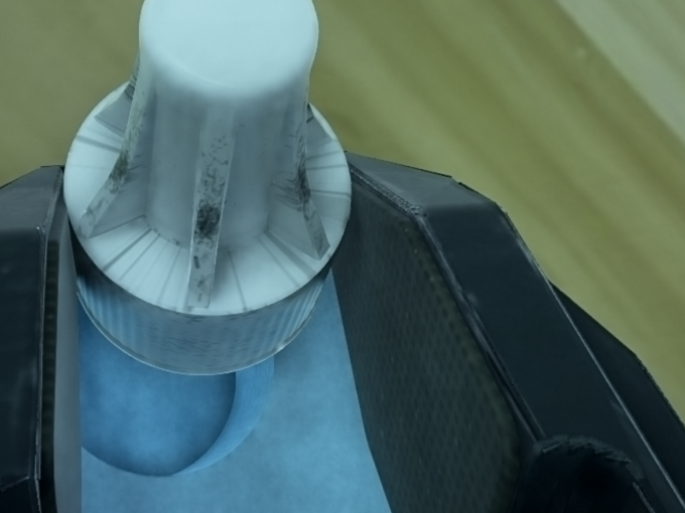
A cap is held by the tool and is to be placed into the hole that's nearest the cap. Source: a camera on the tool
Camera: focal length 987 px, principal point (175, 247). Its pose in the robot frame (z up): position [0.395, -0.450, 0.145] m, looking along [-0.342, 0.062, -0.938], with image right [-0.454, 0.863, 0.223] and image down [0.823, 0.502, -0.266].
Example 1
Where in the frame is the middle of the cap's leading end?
(198, 253)
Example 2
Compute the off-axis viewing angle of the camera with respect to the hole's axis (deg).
15
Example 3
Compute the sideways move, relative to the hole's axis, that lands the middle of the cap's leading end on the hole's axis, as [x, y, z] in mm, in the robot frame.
[8.7, 2.9, 0.0]
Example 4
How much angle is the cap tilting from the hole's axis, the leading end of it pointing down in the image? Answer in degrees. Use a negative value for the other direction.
9
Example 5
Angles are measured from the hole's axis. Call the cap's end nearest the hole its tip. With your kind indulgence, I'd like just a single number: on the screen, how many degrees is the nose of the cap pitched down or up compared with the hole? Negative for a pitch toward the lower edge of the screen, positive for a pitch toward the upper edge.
-9°
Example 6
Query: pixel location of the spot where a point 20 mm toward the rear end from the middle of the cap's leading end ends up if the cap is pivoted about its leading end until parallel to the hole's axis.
(251, 197)
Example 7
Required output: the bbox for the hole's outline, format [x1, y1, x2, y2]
[39, 239, 273, 475]
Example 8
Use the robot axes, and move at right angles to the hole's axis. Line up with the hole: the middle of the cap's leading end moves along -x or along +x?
+x
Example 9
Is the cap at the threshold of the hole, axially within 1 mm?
No
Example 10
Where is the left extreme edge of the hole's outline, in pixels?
(38, 348)
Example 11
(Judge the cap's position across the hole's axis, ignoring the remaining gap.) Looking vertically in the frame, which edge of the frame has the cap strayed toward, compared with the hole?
The top edge
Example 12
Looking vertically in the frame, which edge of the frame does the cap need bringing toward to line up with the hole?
The bottom edge
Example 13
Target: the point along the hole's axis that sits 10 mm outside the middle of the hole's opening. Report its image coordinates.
(177, 338)
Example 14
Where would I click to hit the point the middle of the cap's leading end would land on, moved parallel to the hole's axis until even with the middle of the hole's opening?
(171, 282)
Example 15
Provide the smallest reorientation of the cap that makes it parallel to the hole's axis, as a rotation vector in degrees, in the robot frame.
[-14, 3, 0]
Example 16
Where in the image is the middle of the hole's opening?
(159, 353)
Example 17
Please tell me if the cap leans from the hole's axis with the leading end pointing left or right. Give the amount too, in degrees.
11° right
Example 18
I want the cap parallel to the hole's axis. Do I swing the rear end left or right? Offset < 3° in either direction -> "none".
Right
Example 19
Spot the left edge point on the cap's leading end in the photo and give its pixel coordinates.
(70, 255)
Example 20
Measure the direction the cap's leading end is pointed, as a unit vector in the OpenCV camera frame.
[-0.03, 0.41, 0.91]
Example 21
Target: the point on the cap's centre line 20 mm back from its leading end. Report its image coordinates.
(210, 166)
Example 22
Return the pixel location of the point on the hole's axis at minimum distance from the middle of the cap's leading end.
(185, 332)
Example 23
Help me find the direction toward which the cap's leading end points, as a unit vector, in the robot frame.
[0.04, 0.24, -0.97]
